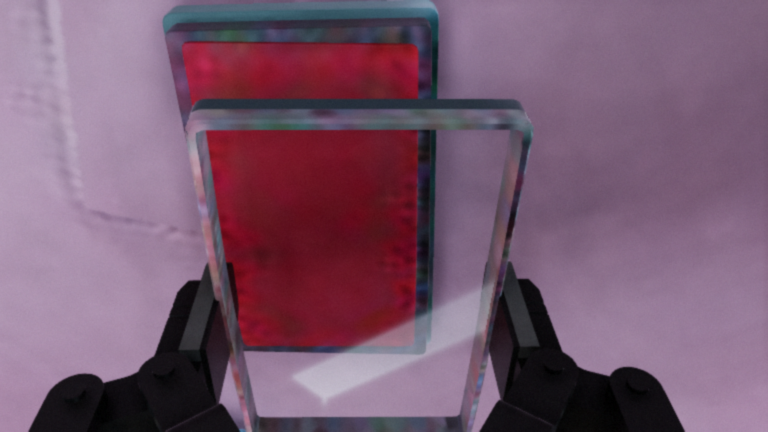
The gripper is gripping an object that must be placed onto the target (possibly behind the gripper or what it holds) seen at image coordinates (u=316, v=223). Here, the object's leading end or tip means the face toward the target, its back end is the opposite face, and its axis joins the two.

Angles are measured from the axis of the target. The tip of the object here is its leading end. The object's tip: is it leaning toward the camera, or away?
toward
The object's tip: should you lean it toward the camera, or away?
away
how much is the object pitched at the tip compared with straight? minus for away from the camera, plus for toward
+4°
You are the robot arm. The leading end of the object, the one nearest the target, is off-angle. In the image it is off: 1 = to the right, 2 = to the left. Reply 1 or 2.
2
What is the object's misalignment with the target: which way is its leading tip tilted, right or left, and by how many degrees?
Left, 4 degrees
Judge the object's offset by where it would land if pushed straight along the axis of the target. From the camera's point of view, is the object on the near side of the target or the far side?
The far side.
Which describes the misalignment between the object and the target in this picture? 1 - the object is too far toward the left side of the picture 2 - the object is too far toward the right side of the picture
2
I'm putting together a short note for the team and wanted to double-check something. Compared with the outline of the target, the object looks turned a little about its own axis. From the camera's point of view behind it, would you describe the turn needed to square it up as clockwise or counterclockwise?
Counterclockwise
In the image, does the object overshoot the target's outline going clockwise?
Yes.
